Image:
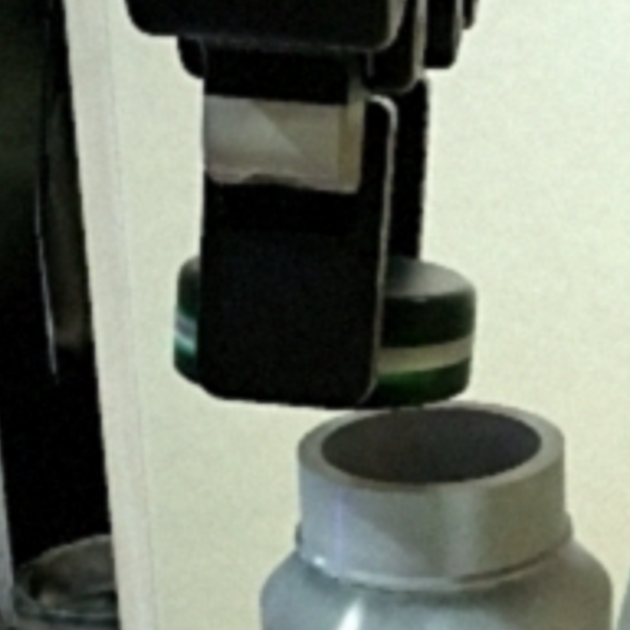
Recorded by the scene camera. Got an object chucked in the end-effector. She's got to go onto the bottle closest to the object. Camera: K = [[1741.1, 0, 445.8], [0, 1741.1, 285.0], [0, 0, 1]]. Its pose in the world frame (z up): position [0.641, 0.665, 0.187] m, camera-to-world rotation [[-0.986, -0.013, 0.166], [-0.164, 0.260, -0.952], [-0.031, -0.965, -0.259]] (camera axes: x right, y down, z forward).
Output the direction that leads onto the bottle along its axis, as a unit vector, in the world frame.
[0.00, 0.00, -1.00]

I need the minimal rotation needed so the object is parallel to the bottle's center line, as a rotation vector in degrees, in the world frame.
[-6, 6, 0]

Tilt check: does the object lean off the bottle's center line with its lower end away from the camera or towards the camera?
Towards

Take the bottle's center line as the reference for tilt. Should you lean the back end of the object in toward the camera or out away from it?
toward

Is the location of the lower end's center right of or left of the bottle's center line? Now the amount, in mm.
14.4 mm left

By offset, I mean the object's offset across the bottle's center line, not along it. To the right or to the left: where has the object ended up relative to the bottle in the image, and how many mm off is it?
To the left, 14.4 mm

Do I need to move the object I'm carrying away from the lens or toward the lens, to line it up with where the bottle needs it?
I need to move it away from the lens.

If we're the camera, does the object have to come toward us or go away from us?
away from us

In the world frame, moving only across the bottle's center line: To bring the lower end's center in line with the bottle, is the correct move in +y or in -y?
-y

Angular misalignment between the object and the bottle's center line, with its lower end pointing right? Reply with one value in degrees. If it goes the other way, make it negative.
-7

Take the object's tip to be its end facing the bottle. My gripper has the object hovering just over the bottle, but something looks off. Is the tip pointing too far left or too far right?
Too far left.

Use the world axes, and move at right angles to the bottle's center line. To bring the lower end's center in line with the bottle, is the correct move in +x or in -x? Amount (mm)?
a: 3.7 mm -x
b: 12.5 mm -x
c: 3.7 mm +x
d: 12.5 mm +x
b
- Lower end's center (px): (322, 372)
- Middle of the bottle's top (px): (430, 443)
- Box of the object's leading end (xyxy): [172, 338, 468, 411]
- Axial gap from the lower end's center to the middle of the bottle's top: 13.5 mm
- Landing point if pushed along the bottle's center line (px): (327, 467)
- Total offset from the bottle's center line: 16.1 mm
